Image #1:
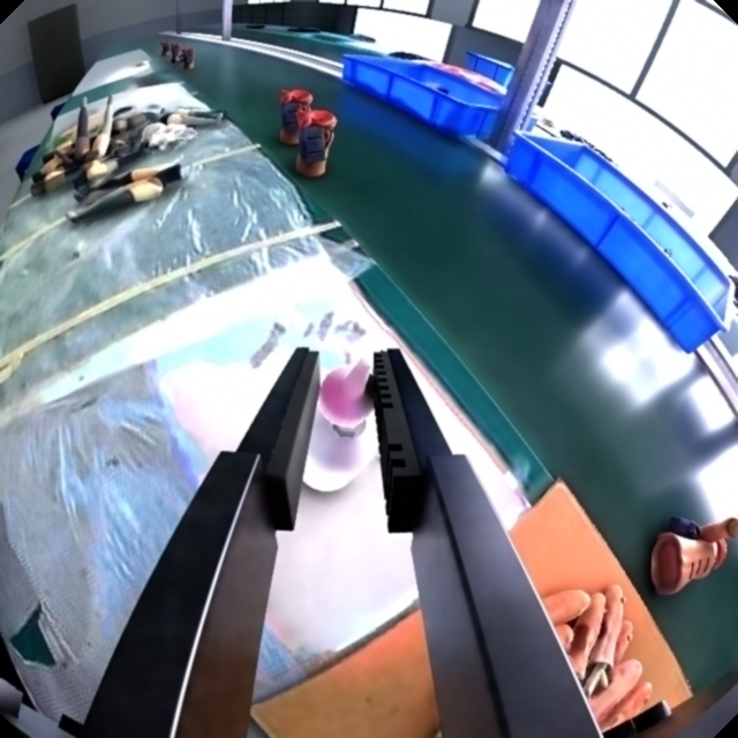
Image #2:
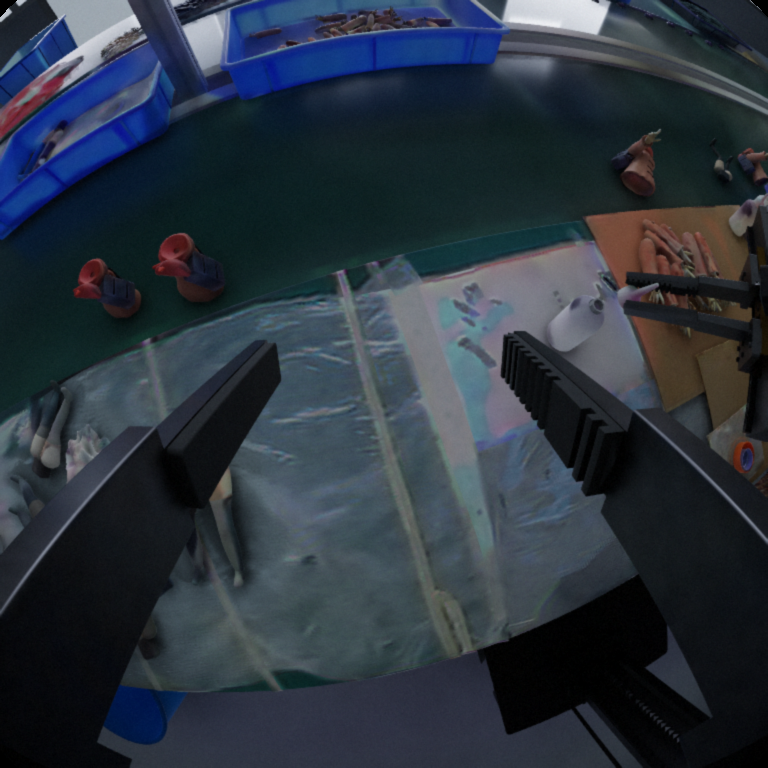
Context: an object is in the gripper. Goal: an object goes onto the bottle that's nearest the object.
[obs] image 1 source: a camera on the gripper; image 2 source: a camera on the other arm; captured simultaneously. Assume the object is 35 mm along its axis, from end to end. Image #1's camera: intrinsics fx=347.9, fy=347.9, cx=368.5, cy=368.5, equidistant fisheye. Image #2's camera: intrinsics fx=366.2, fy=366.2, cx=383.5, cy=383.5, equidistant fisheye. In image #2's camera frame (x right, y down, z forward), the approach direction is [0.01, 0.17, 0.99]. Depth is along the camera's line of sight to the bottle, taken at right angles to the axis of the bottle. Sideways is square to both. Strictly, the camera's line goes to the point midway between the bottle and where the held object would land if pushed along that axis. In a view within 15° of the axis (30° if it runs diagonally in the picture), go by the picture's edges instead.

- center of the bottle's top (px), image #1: (349, 417)
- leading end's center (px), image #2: (623, 299)
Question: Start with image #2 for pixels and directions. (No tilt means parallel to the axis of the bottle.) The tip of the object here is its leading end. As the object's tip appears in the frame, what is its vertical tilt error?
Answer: Tip tilted up
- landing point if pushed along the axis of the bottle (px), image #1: (337, 433)
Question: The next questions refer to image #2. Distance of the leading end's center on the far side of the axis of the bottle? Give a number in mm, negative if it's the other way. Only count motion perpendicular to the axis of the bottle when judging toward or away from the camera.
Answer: 1.5
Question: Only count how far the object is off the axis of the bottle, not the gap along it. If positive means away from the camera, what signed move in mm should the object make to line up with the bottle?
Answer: -1.5 mm
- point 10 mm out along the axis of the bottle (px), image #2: (605, 300)
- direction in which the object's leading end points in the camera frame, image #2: [-0.20, 0.12, 0.97]
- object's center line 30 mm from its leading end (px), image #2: (653, 287)
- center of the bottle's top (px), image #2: (598, 304)
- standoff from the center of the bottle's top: 28.2 mm
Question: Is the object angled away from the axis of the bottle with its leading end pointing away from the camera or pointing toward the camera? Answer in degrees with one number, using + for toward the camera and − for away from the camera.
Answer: 9
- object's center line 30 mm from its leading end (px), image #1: (361, 367)
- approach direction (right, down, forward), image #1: [-0.16, 0.52, 0.84]
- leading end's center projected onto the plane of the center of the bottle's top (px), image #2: (605, 312)
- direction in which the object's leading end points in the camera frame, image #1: [-0.18, 0.32, 0.93]
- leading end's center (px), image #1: (345, 400)
